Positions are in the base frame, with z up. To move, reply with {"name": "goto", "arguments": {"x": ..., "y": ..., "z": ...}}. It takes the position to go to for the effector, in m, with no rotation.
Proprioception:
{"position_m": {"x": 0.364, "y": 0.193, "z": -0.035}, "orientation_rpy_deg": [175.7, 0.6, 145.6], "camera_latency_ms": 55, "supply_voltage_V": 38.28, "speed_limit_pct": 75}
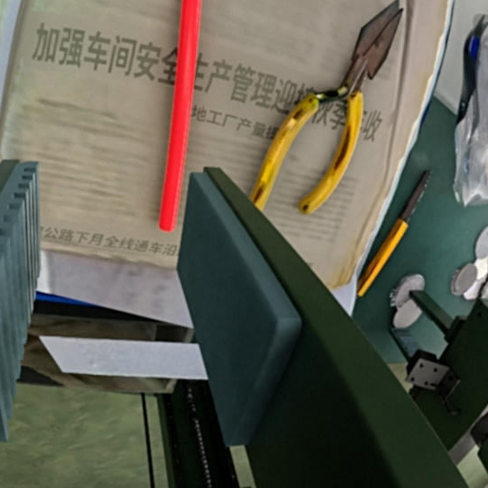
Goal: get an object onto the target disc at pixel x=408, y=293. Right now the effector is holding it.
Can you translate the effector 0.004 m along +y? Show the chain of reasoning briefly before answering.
Now at {"x": 0.364, "y": 0.193, "z": -0.035}
Move by {"x": 0.000, "y": 0.004, "z": 0.000}
x: 0.364 + 0.000 = 0.364
y: 0.193 + 0.004 = 0.197
z: -0.035 + 0.000 = -0.035
So: {"name": "goto", "arguments": {"x": 0.364, "y": 0.197, "z": -0.035}}
